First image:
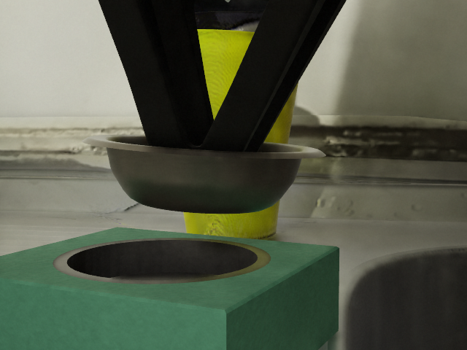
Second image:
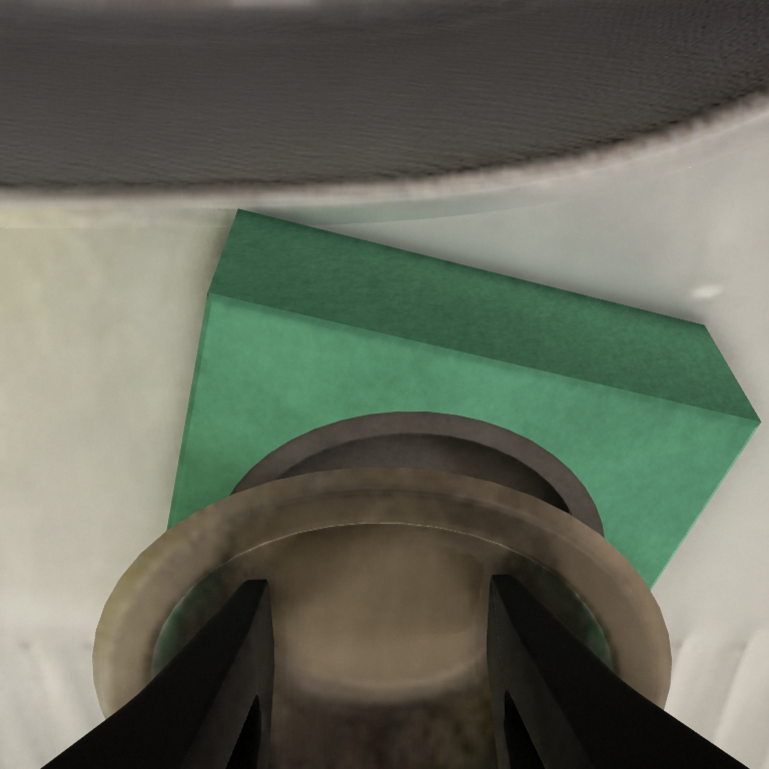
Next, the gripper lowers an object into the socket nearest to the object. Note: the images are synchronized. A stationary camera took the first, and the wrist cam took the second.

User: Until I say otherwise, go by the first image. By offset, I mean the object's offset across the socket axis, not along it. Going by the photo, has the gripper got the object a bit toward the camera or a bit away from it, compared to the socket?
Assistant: A bit away from the camera, 1 mm.
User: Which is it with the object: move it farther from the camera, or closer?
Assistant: Move it closer to the camera, 1 mm.
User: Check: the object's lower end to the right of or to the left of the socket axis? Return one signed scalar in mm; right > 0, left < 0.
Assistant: 11
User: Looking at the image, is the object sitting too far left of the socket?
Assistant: No
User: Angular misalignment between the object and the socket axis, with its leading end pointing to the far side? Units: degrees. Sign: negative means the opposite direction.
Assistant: 1
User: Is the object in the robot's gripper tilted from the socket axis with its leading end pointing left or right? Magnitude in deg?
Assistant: left, 3°
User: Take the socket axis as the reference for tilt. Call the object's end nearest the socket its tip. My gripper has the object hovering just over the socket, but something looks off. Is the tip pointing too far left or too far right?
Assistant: Too far left.
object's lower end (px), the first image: [201, 204]
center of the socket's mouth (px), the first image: [163, 257]
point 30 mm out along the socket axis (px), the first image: [162, 154]
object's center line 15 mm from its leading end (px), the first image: [204, 153]
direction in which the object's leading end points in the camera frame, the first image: [-0.06, 0.99, 0.10]
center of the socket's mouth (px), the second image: [408, 567]
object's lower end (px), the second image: [382, 596]
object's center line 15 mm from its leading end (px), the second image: [381, 684]
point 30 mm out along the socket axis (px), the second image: [412, 737]
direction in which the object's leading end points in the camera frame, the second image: [0.00, -0.52, 0.86]
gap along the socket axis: 15 mm
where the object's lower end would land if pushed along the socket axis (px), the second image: [383, 519]
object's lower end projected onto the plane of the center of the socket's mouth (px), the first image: [202, 255]
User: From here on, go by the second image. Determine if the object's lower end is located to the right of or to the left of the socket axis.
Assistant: left
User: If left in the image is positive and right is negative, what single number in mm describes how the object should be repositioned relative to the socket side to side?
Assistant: -4 mm
